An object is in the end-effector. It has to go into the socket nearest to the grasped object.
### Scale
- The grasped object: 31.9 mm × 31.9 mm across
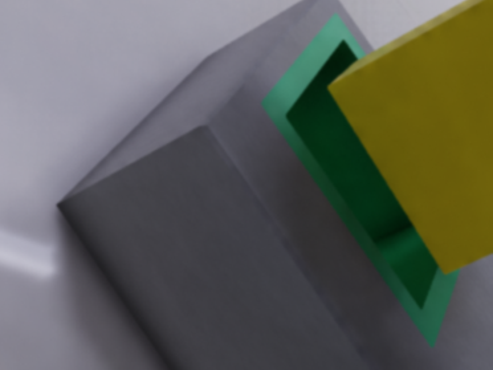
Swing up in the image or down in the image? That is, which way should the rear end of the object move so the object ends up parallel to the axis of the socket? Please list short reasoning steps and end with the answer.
Leading end at [395, 158]
10 mm back along its center line: [453, 129]
If it were straight, that would be at [451, 132]
The difference has a component of 2.3 px up in the image
At about 6.64 px/mm, that's 2.3 / 6.64 = 0.3 mm
Its rear end leans asin(0.3 / 10) = 2° that way, so its leading end points down in the image
Answer: down
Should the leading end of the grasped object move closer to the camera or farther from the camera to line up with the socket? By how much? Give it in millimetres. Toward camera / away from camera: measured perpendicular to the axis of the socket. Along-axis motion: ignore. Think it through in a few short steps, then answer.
Leading end at [395, 158], socket at [379, 163]
Gap along the axis ≈ 3.7 mm
Pushed straight in, it lands at [376, 167]
Its miss has a component of 4.8 px closer to the camera
Scale that way ≈ 2.55 px/mm
Offset = 4.8 / 2.55 = 1.9 mm
Answer: 1.9 mm farther
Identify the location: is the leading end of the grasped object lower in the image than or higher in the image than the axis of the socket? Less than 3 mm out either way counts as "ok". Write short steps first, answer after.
Leading end at [395, 158], socket at [379, 163]
Gap along the axis ≈ 3.7 mm
Pushed straight in, it lands at [376, 167]
Its miss has a component of 2.3 px down in the image
Scale that way ≈ 6.35 px/mm
Offset = 2.3 / 6.35 = 0.4 mm
Answer: ok
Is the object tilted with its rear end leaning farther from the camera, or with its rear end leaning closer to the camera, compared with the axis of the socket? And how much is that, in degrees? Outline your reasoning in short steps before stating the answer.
If it were straight, the object would be seen about 67° from end-on
It's seen about 79° from end-on
Its rear end leans 79 - 67 = 12° farther from the camera, so its leading end points closer to the camera
Answer: 12° farther
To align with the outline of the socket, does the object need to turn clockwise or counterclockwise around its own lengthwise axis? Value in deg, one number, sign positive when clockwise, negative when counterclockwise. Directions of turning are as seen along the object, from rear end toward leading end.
-8
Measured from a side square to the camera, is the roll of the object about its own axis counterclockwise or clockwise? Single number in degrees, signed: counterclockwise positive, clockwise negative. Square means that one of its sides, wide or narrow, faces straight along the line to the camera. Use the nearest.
7
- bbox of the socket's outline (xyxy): [284, 38, 461, 310]
